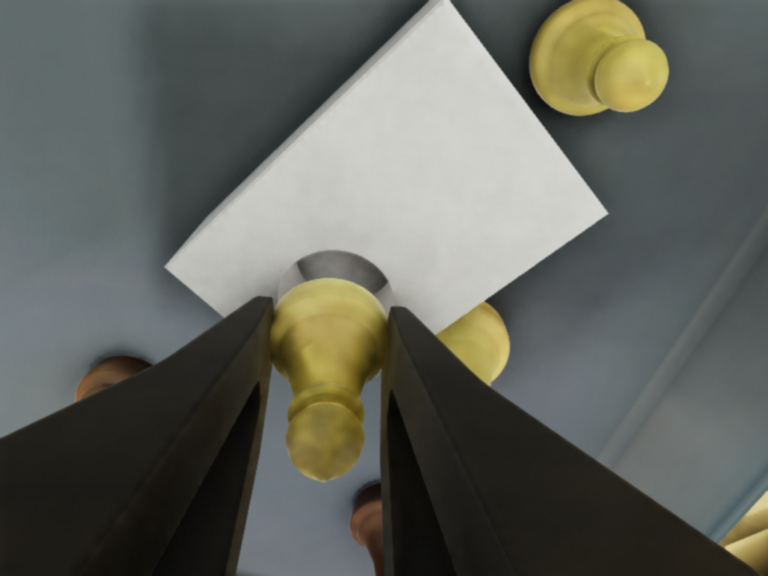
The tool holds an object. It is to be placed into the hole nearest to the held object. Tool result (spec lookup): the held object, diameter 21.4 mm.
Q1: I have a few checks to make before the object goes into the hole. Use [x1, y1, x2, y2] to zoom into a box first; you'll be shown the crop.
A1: [130, 100, 510, 480]
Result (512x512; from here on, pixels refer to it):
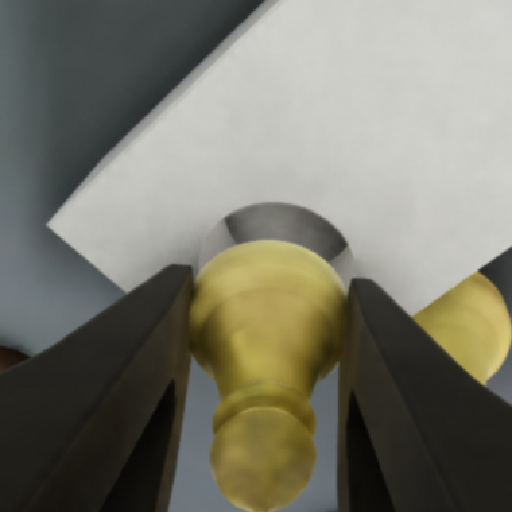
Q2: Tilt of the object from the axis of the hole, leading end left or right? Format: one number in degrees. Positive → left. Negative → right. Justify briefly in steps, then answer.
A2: Leading end at (268, 308)
30 mm back along its center line: (262, 475)
If it were straight, that would be at (232, 474)
The difference has a component of 29.7 px right
At about 10.17 px/mm, that's 29.7 / 10.17 = 2.9 mm
Its rear end leans asin(2.9 / 30) = 6° that way, so its leading end points left
So: 6
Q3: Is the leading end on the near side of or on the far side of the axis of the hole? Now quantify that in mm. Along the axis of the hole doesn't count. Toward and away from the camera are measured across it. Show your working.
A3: Leading end at (268, 308), hole at (277, 273)
Gap along the axis ≈ 10.0 mm
Pushed straight in, it lands at (277, 270)
Its miss has a component of 2.6 px to the near side
Scale that way ≈ 5.91 px/mm
Offset = 2.6 / 5.91 = 0.4 mm
So: near side, 0.4 mm
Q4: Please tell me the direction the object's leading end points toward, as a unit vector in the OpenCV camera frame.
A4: [-0.06, -0.49, 0.87]
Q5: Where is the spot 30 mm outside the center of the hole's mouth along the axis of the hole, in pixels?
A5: (247, 410)
